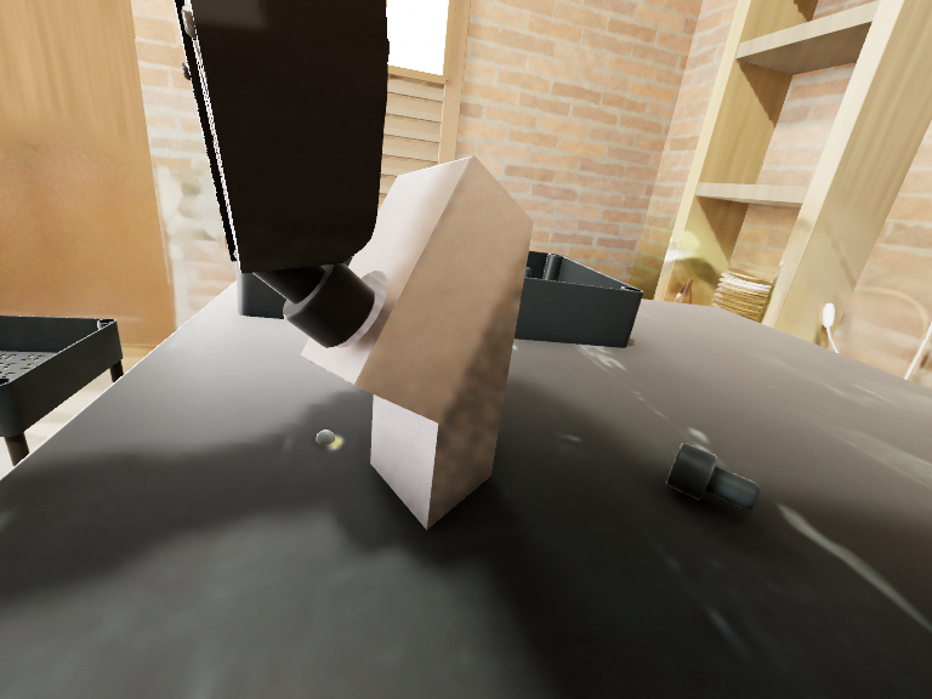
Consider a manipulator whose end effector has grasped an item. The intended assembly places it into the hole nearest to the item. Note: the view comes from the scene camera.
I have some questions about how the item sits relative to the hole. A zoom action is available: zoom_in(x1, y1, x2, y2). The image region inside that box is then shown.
zoom_in(250, 180, 490, 420)
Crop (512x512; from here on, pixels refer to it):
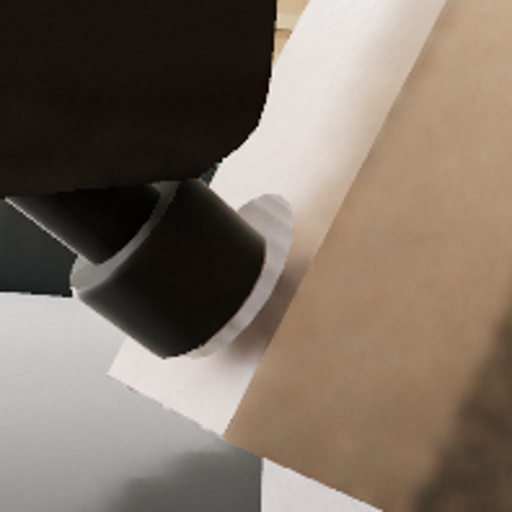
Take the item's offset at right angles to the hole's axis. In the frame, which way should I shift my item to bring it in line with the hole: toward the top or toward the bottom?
top
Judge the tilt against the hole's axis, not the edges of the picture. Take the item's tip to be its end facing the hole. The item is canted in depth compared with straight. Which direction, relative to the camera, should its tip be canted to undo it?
Away from the camera
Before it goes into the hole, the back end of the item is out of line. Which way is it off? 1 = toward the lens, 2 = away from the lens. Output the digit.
2
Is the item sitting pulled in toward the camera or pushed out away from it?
Pulled in toward the camera, 8.3 mm.
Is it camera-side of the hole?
Yes.
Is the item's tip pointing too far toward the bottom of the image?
Yes
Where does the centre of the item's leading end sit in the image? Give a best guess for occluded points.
[213, 297]
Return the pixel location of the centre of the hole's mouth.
[230, 274]
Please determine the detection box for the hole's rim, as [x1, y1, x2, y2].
[173, 193, 293, 359]
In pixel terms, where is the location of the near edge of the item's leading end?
[241, 314]
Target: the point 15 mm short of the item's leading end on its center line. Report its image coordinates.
[117, 220]
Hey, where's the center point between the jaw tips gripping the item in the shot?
[99, 162]
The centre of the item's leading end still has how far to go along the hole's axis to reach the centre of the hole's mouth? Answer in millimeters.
4.2 mm
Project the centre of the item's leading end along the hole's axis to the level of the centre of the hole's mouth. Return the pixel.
[239, 312]
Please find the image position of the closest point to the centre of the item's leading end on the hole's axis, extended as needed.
[205, 258]
